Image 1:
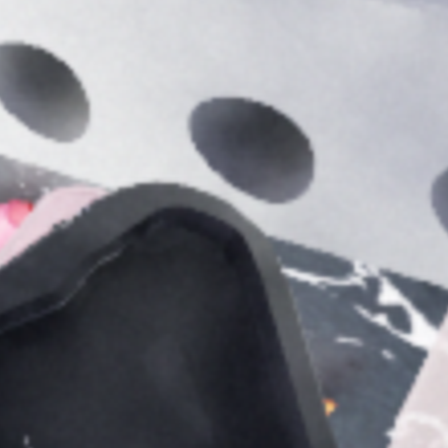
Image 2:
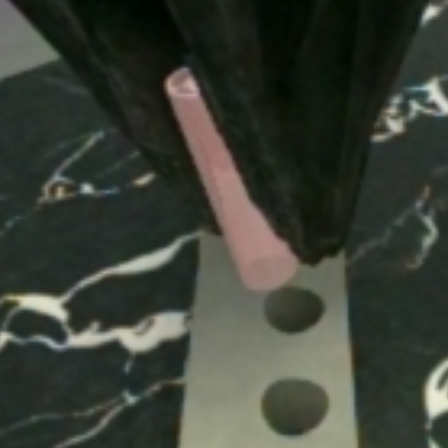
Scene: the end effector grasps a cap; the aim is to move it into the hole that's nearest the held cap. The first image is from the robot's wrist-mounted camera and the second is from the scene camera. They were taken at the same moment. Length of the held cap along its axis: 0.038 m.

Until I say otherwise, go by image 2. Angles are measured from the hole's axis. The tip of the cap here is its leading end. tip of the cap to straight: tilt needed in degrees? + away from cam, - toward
+9°
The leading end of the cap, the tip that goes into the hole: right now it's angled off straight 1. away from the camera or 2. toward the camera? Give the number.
2
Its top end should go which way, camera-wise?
Toward the camera.
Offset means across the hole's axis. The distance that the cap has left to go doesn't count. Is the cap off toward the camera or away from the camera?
toward the camera
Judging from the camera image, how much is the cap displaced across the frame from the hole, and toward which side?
5 mm toward the left
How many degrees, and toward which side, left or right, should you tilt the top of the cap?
11 degrees, right
